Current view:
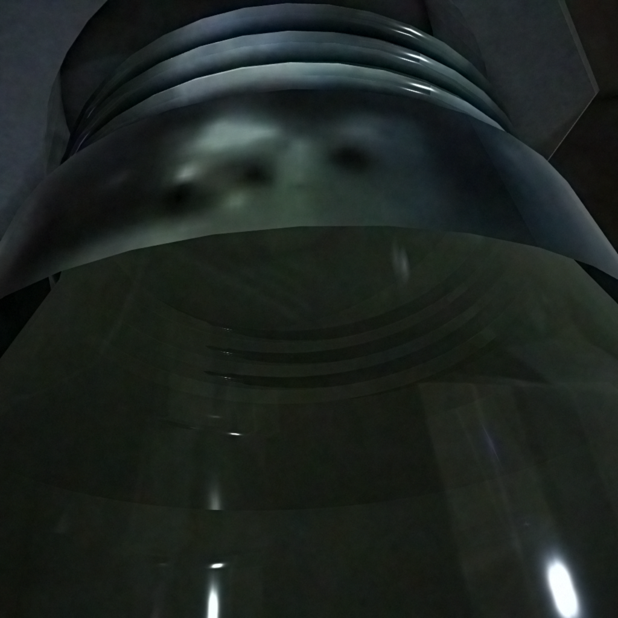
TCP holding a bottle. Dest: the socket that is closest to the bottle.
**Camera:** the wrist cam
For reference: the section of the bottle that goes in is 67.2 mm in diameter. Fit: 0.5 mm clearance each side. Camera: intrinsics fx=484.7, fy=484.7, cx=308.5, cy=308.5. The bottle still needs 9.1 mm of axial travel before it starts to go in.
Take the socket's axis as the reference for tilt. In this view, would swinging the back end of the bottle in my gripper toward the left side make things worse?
Yes

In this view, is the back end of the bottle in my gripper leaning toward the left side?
Yes

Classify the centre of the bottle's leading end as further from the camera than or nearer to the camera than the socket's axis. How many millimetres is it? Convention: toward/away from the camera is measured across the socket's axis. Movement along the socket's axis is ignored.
0.6 mm nearer

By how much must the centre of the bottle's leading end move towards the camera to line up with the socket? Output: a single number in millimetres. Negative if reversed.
-0.6
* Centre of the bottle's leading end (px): (296,226)
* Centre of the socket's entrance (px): (284,193)
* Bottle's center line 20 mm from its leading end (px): (302,345)
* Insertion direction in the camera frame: [-0.22, -0.75, 0.63]
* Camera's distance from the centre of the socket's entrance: 8.0 cm
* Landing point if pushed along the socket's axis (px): (284,189)
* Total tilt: 12°
